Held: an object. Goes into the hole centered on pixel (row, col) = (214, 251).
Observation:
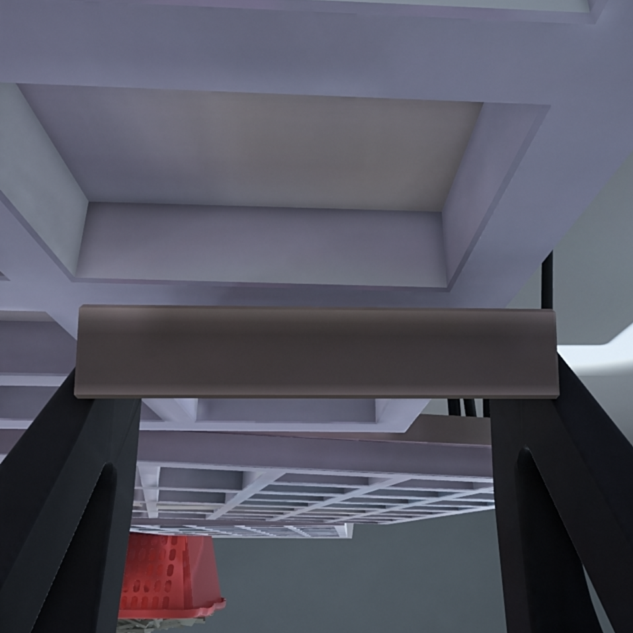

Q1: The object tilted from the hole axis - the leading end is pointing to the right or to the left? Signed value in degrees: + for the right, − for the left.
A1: -2
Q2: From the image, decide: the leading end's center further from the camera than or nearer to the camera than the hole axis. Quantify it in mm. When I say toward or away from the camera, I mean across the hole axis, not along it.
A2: Further, 15.5 mm
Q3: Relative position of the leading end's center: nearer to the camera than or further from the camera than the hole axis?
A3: Further
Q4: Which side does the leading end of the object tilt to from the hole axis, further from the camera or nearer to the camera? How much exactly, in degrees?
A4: Nearer, 14°
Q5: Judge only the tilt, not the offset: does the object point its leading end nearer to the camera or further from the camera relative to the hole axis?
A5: Nearer
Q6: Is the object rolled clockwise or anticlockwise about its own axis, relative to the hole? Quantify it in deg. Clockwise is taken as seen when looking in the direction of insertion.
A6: Clockwise, 1°
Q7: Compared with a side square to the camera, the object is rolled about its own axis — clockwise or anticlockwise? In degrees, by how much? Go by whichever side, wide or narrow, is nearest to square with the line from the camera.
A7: Clockwise, 2°
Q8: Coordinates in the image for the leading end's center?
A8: (318, 325)
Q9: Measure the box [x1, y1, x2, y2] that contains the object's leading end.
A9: [77, 303, 557, 339]
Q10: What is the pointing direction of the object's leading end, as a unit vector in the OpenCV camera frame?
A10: [0.00, -0.99, 0.13]
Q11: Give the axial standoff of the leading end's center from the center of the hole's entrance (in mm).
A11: 8.1 mm
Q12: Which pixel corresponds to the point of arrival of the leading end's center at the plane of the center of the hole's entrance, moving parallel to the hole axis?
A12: (319, 273)
